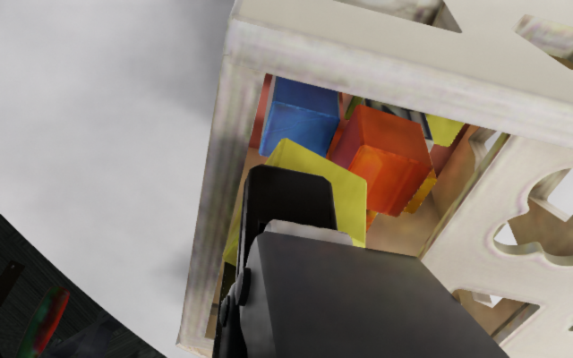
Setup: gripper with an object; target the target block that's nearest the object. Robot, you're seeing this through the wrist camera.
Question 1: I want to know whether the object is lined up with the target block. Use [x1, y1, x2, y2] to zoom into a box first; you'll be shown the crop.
[150, 0, 470, 320]
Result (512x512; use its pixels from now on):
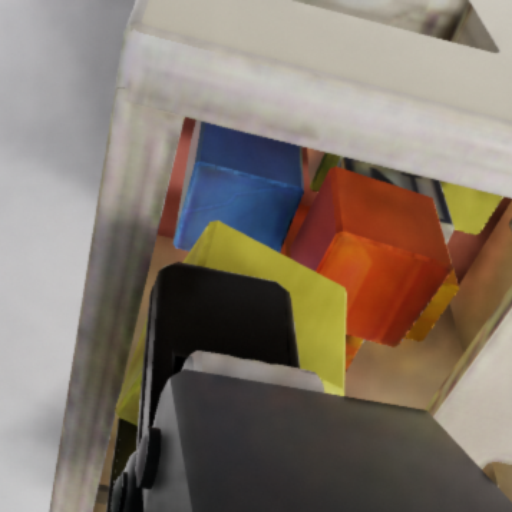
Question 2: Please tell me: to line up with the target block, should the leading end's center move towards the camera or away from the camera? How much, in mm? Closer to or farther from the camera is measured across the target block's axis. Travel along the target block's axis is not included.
Away, 16 mm
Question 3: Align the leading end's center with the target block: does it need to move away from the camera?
Yes
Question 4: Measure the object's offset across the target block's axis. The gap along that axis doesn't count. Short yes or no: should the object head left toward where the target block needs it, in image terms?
Yes
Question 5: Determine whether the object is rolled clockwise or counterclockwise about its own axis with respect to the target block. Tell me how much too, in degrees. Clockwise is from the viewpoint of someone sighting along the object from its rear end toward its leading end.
Clockwise, 13.0°
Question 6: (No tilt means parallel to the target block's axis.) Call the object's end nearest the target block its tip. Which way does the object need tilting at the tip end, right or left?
Left
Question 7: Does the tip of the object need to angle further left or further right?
Further left
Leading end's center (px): (243,302)
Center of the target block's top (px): (236,220)
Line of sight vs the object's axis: 40.8°
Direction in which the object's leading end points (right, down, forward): [0.15, -0.62, 0.77]
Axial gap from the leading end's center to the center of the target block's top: 50 mm
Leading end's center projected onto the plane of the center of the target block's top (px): (250,169)
